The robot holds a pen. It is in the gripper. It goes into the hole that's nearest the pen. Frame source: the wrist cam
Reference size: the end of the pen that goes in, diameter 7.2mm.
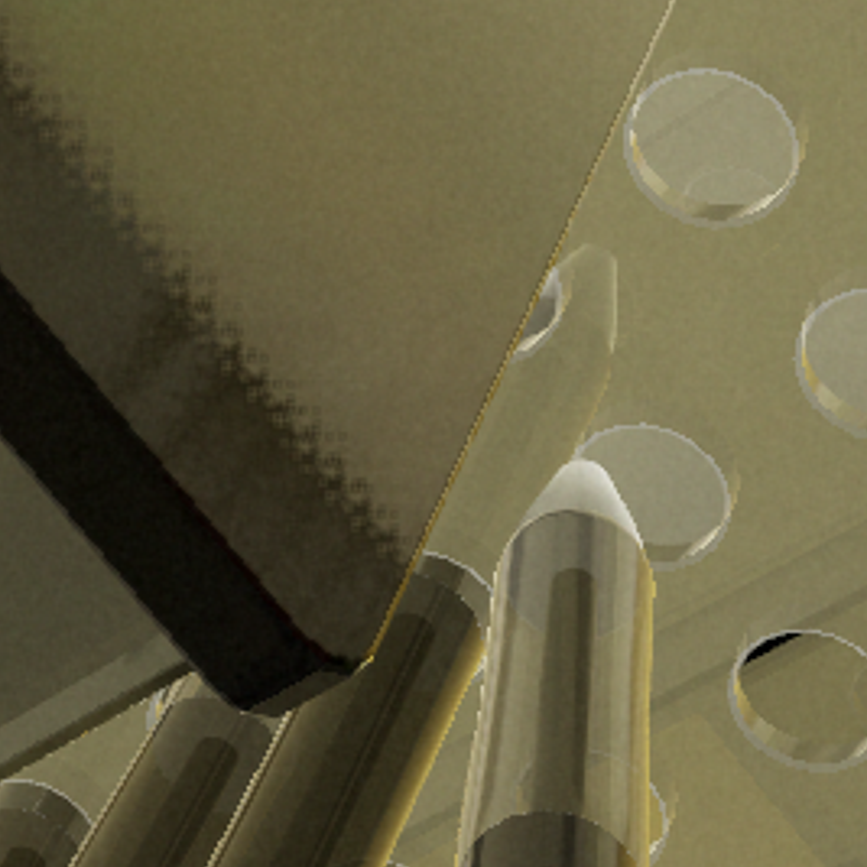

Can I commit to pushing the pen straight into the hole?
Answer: No. Tilt the pen's tail end 7.9° to the left and 8.5° away from the viewer, pivoting on its leading end. Shift the pen 4.6 mm to the right. Then guide it straight in.
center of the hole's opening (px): [646, 497]
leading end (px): [582, 478]
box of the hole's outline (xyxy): [570, 428, 724, 565]
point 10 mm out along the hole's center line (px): [617, 570]
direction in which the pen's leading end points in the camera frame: [0.13, -0.31, 0.94]
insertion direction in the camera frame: [0.30, -0.38, 0.87]
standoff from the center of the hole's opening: 2.3 mm
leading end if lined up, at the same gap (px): [640, 513]
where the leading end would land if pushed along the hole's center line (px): [589, 462]
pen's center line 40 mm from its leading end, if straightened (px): [442, 805]
